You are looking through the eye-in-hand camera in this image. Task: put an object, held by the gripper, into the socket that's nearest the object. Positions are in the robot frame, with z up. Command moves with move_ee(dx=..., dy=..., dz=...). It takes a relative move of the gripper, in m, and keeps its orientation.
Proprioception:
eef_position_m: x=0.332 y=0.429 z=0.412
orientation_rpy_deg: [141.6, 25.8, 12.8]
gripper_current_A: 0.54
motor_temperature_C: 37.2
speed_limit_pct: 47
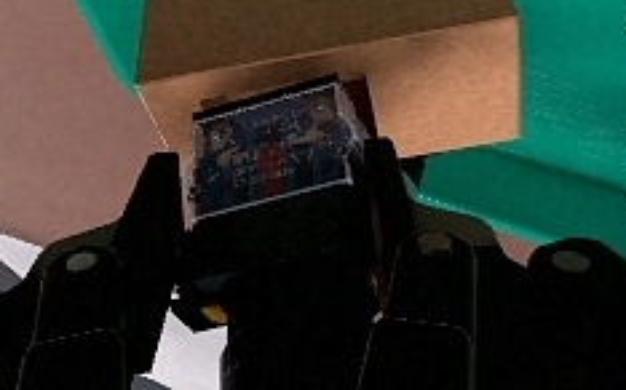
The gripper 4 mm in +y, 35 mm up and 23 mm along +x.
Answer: move_ee(dx=0.023, dy=0.004, dz=0.035)
